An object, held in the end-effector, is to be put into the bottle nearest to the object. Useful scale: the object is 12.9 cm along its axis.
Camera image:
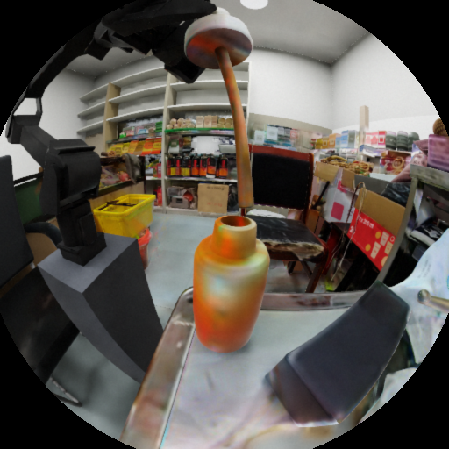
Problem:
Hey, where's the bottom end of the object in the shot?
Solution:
(246, 208)

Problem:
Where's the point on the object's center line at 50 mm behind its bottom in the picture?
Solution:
(232, 102)

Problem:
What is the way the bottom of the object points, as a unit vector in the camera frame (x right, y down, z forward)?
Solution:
[0.12, 0.97, 0.19]

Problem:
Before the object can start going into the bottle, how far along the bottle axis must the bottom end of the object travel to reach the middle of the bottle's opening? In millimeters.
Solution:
9.2 mm

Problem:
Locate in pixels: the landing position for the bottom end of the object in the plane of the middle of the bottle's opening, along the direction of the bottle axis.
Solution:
(244, 227)

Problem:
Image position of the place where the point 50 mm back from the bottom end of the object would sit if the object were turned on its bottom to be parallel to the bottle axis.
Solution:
(255, 92)

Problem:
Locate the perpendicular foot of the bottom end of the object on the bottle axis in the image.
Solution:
(237, 203)

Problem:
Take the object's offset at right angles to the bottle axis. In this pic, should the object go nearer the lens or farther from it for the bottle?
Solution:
Farther

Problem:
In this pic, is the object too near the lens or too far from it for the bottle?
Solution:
Too near

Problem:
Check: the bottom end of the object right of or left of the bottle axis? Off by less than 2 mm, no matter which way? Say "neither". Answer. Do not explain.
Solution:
Right

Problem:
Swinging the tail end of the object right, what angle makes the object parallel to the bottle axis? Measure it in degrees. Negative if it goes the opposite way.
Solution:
12

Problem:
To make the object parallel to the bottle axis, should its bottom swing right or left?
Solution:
Left

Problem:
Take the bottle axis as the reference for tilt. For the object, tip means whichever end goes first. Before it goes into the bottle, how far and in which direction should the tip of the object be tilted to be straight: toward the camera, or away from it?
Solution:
11° away from the camera

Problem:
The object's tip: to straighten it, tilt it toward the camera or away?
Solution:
Away, by 11°.
